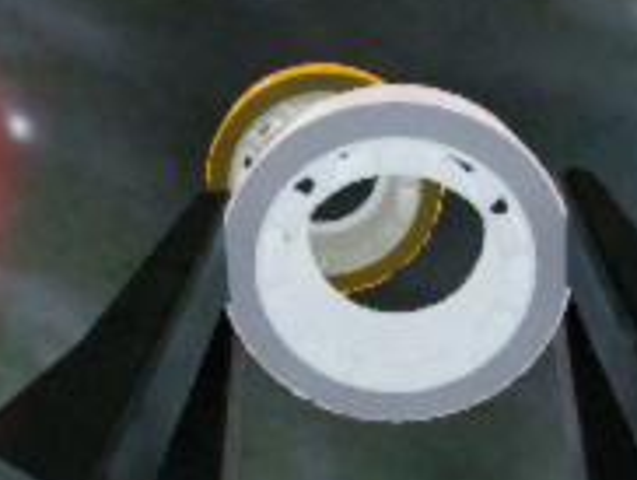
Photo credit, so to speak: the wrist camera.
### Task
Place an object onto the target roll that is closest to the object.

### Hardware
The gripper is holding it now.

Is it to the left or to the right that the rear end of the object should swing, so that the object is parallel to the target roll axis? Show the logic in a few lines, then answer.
Leading end at (396, 233)
10 mm back along its center line: (395, 254)
If it were straight, that would be at (406, 254)
The difference has a component of 10.7 px to the left
At about 7.63 px/mm, that's 10.7 / 7.63 = 1.4 mm
Its rear end leans asin(1.4 / 10) = 8° that way, so its leading end points to the right
Final answer: Right

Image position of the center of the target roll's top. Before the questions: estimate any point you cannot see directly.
(325, 186)

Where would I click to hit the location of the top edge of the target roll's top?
(325, 68)

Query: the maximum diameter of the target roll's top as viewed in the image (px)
238

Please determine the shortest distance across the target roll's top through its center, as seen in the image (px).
225

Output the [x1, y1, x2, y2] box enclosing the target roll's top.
[205, 69, 443, 295]

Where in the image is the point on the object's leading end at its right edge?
(549, 229)

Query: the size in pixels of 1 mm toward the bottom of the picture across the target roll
5.3

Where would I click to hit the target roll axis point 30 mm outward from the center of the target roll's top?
(335, 234)

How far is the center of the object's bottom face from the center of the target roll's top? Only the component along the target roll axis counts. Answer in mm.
Can't tell exactly when looking along the axis: probably 25 to 41 mm. A look from the side would help.

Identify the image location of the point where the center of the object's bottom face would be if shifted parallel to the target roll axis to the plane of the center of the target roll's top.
(374, 186)

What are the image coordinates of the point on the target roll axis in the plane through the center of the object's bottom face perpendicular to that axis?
(335, 233)
